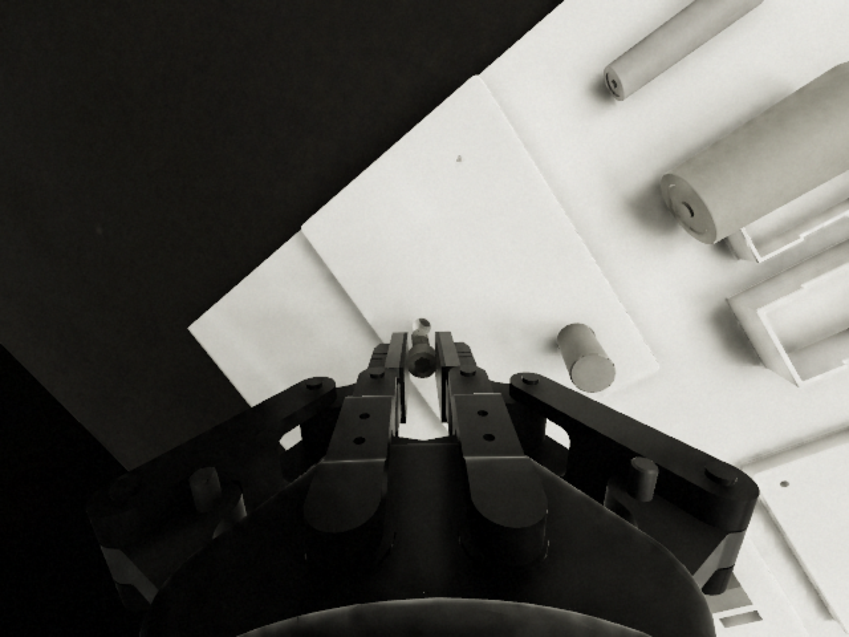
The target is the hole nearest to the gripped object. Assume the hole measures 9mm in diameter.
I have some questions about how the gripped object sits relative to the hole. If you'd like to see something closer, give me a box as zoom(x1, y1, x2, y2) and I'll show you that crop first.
zoom(340, 280, 480, 420)
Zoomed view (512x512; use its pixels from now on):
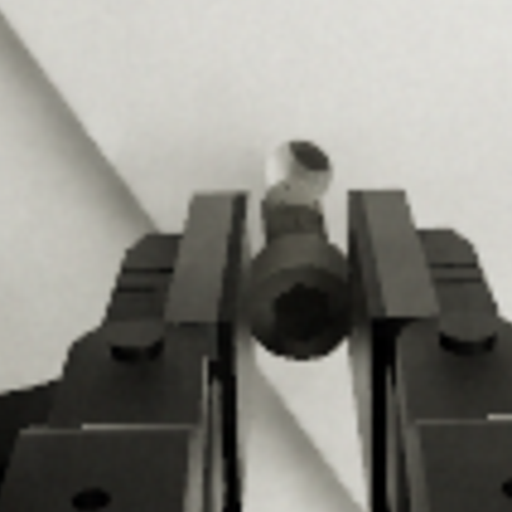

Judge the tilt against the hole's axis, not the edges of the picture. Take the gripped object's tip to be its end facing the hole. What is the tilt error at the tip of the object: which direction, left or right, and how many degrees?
Left, 15°

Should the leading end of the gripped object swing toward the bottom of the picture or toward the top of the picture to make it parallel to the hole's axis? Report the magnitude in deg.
6° down

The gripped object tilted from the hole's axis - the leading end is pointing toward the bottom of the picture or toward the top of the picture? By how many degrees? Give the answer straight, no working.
6° up

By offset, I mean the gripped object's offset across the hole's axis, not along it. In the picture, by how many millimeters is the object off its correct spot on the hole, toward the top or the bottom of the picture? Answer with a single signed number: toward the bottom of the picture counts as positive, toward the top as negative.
+3 mm

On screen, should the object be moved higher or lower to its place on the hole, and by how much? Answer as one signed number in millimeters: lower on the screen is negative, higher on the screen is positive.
+3 mm

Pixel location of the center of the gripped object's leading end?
[292, 205]

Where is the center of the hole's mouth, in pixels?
[298, 172]

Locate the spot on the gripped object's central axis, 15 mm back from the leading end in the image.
[297, 259]

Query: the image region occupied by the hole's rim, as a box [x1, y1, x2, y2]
[266, 140, 330, 203]

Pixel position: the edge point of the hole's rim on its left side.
[266, 170]

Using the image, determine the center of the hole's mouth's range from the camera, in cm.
18.2 cm

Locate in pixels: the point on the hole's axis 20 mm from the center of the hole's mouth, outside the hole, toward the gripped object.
[263, 223]

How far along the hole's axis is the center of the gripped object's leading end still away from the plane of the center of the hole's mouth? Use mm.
6 mm

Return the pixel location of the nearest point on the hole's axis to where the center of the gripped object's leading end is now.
[289, 186]

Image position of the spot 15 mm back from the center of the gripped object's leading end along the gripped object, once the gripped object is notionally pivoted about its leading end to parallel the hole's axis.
[266, 246]
